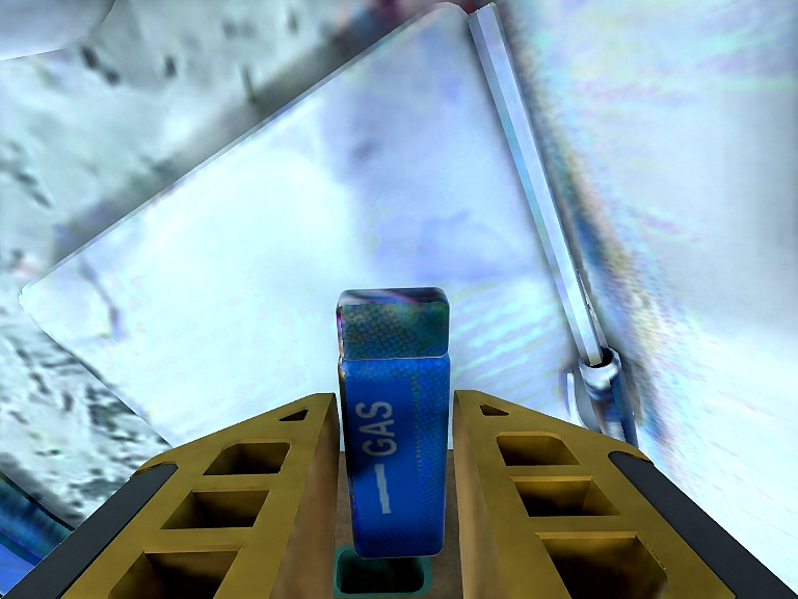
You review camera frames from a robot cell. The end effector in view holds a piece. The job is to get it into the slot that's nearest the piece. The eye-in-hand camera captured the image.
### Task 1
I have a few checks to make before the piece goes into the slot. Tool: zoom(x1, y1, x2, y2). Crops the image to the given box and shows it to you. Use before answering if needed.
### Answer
zoom(270, 209, 660, 599)
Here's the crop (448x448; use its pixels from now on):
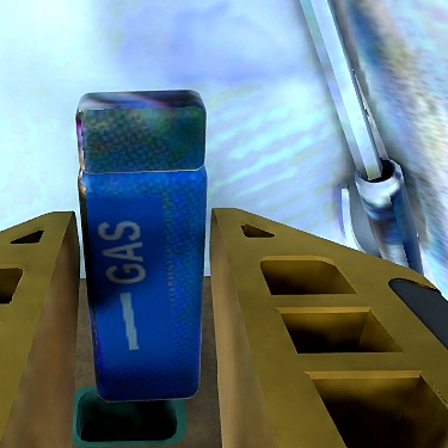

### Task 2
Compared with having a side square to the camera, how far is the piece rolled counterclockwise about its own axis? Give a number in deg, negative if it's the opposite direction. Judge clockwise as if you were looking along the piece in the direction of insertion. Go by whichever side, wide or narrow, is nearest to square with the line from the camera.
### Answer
+0.6

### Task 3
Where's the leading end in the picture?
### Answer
(147, 384)

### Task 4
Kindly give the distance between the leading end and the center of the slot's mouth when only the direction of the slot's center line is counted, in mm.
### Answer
12 mm

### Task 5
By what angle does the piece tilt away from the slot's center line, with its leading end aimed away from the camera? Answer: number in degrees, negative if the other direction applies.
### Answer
-5.8

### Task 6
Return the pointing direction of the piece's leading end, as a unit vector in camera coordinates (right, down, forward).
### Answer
[0.02, 0.91, 0.41]

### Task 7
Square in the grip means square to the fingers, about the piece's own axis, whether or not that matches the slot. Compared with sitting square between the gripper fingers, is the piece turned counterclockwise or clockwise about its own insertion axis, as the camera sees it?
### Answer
Counterclockwise

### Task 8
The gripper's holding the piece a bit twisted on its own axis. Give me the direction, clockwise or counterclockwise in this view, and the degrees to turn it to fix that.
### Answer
Clockwise, 1.6°

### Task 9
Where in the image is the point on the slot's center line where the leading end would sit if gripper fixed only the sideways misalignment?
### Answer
(125, 383)

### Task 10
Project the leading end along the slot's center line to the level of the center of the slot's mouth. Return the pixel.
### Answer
(147, 414)

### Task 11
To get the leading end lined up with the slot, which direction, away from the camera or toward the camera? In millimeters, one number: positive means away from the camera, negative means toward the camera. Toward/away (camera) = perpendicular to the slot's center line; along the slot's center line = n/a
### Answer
0

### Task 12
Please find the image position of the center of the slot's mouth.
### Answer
(126, 414)

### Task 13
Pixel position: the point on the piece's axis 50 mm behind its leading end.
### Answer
(142, 187)

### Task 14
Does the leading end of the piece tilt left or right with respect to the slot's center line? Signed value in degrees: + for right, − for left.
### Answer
+0.8

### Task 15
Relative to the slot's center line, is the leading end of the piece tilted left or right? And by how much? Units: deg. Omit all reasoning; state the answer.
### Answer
right, 0.8 degrees
